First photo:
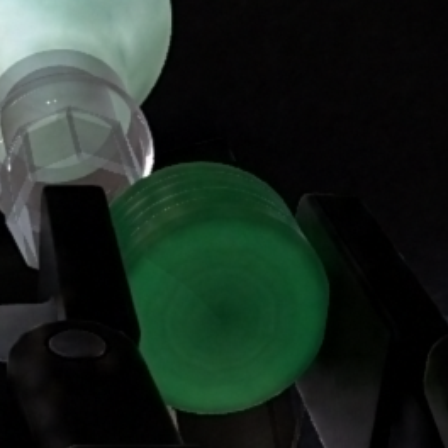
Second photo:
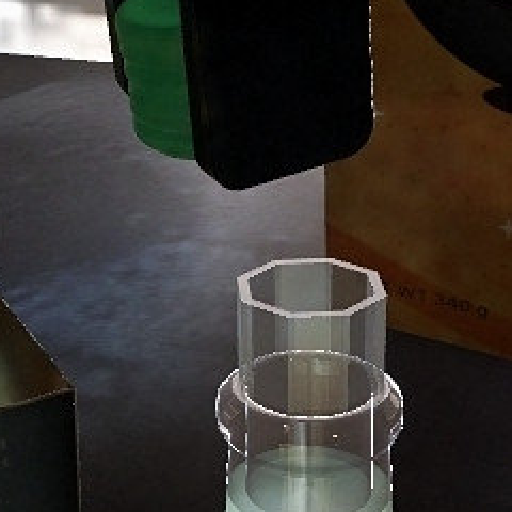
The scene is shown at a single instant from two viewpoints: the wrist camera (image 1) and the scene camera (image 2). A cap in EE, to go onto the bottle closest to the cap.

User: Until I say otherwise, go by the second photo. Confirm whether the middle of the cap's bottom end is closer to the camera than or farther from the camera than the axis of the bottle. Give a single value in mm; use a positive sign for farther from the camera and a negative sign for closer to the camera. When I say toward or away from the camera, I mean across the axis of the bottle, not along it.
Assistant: 6.8
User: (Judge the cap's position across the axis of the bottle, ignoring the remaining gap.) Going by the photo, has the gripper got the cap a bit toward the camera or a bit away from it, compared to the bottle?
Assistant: A bit away from the camera, 6.8 mm.
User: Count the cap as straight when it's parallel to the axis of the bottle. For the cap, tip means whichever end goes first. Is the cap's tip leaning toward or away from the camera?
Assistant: It's leaning away from the camera.
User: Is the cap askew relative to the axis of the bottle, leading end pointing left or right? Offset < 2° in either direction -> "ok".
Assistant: right
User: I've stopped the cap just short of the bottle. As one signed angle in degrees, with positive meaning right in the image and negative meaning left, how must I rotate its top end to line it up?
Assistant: 8.2°
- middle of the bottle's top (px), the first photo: [81, 218]
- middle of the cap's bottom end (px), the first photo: [191, 256]
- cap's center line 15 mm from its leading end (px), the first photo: [214, 307]
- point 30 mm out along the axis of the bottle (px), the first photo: [112, 346]
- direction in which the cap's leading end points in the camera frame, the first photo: [0.00, -0.35, 0.93]
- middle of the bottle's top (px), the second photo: [310, 286]
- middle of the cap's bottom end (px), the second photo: [231, 123]
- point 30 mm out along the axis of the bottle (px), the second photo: [312, 64]
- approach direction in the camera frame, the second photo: [0.04, 0.91, 0.41]
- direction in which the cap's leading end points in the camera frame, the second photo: [0.19, 0.86, 0.48]
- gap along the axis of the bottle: 20.4 mm
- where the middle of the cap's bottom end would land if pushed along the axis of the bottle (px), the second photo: [234, 266]
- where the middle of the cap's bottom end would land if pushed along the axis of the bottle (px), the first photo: [162, 176]
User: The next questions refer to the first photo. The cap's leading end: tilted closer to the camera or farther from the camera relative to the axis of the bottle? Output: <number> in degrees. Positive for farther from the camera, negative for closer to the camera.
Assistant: 9.8
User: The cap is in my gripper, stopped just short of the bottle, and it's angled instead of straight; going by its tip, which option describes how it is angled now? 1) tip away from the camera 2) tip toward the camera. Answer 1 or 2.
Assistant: 1
